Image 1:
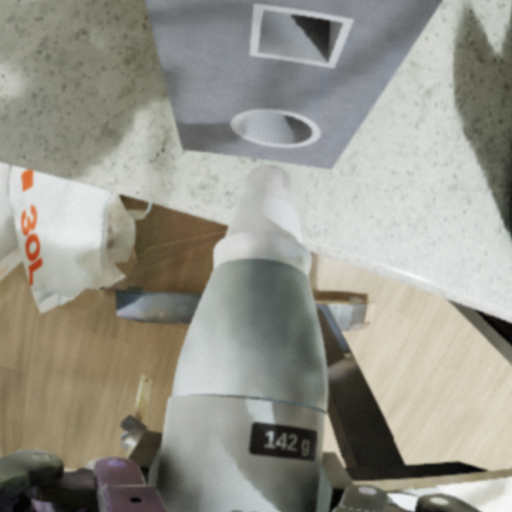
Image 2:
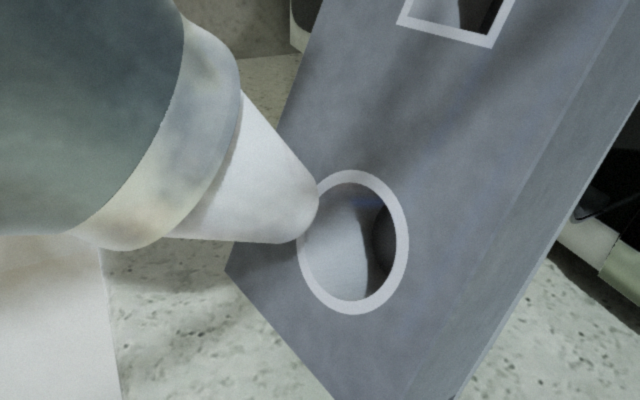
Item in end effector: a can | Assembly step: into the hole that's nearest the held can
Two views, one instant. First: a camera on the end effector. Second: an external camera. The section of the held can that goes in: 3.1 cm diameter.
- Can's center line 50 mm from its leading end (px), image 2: (76, 99)
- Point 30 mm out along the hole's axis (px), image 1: (268, 193)
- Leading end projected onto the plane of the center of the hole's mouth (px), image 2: (356, 212)
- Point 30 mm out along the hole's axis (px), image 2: (262, 243)
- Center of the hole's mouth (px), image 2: (345, 241)

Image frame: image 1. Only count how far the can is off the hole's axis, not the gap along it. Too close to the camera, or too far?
Too close.

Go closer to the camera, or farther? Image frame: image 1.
Farther.
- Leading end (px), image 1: (269, 174)
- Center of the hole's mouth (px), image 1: (275, 129)
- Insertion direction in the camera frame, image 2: [0.68, 0.06, 0.73]
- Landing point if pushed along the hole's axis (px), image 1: (275, 121)
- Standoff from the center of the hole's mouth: 24.5 mm

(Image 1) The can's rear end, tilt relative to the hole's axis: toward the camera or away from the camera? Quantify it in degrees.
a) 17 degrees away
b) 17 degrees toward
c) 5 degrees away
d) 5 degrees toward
b

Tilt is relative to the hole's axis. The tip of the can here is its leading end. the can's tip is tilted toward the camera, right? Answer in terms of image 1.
no

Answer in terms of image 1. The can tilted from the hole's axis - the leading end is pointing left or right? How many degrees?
Left, 1 degree

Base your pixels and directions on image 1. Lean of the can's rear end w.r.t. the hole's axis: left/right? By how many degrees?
Right, 1 degree
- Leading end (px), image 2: (292, 208)

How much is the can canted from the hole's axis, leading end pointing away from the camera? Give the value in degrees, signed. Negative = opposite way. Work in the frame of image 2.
9
